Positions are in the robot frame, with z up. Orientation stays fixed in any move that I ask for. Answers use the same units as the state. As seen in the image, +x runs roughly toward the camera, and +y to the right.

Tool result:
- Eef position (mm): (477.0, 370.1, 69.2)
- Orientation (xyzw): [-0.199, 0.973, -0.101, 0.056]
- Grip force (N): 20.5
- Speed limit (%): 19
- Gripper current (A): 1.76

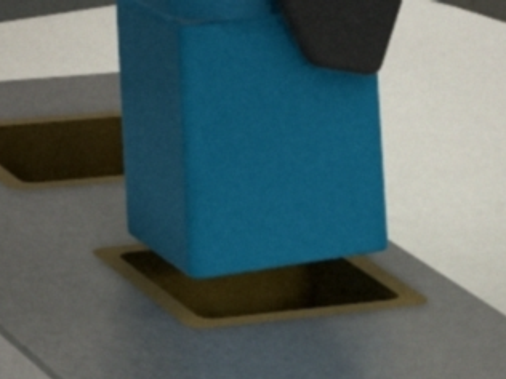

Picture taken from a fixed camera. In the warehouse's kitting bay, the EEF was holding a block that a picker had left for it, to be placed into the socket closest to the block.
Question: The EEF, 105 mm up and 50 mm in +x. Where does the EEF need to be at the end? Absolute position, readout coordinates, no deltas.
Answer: (527.0, 370.1, 174.2)

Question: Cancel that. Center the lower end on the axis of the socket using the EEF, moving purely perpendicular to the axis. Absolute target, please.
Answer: (477.0, 370.6, 69.2)
